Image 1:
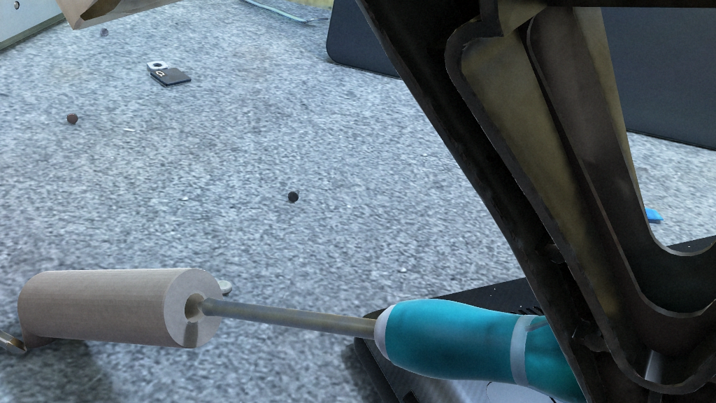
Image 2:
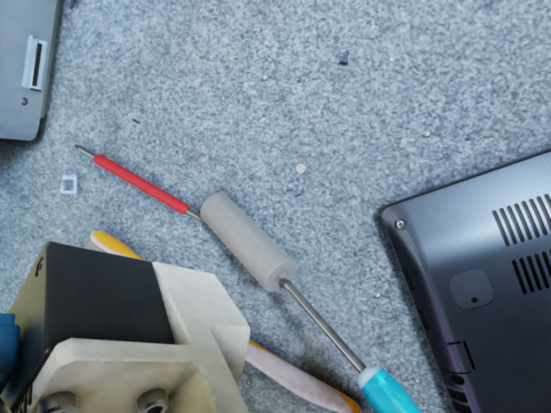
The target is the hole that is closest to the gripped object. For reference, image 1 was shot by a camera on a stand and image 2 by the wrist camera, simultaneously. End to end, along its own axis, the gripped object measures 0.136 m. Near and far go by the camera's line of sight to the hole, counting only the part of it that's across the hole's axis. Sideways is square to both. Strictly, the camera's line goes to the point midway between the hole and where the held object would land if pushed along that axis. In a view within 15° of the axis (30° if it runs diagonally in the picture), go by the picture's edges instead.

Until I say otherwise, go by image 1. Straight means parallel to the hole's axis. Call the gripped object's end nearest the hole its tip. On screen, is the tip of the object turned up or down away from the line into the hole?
up
